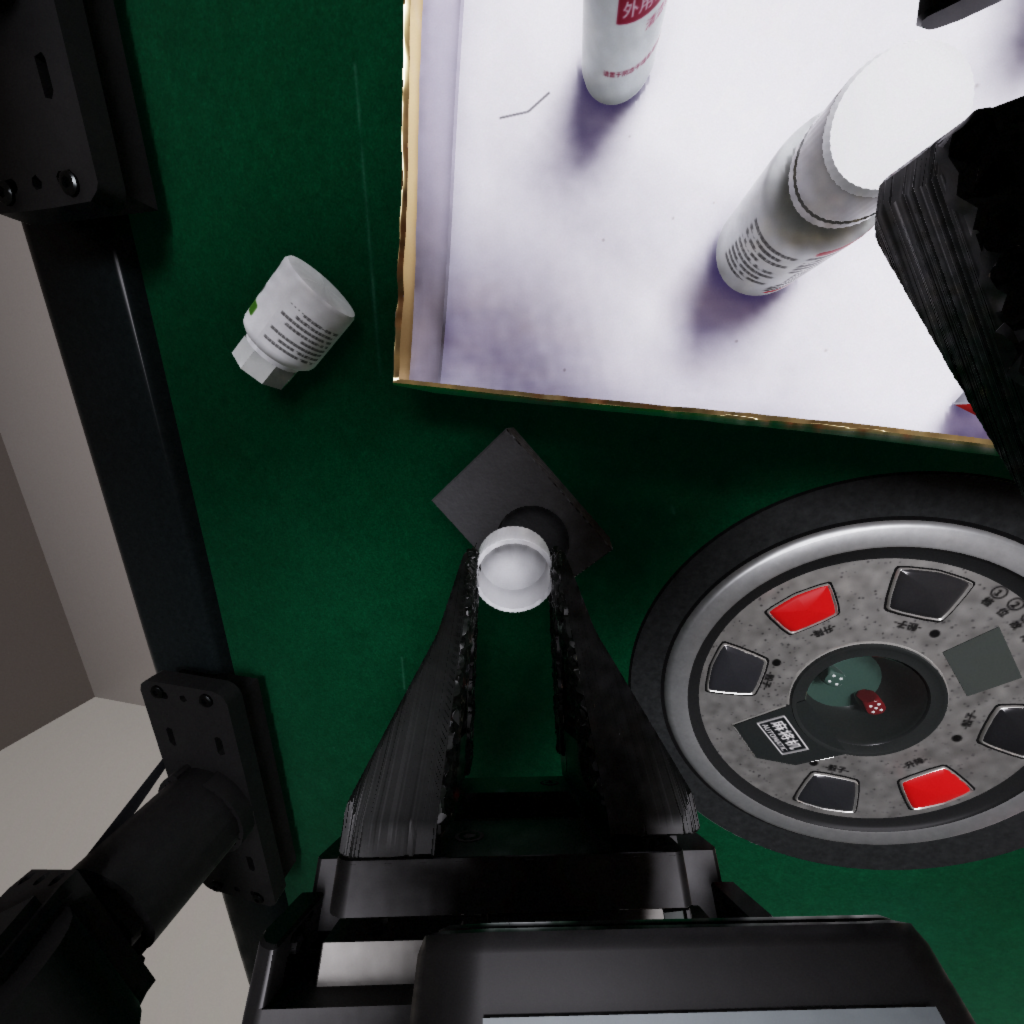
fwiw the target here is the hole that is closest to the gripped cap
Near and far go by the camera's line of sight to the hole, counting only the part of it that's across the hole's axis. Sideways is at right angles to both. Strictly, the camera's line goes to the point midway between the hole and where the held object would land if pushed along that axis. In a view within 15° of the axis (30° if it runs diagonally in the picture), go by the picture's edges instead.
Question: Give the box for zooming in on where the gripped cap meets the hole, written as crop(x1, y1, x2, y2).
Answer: crop(440, 460, 580, 600)
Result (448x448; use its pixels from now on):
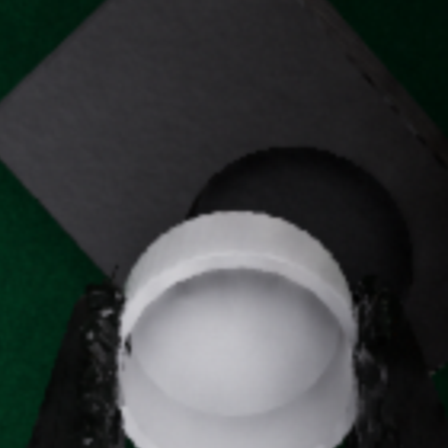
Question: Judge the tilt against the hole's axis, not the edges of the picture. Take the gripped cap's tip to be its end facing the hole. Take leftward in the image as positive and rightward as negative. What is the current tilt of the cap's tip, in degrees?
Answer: 11°
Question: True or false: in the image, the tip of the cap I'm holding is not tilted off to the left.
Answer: False
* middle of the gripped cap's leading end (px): (236, 317)
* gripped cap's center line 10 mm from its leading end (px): (236, 353)
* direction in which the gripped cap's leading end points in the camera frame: [0.00, -0.30, 0.95]
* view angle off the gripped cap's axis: 25°
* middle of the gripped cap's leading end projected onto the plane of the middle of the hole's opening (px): (269, 245)
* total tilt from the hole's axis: 11°
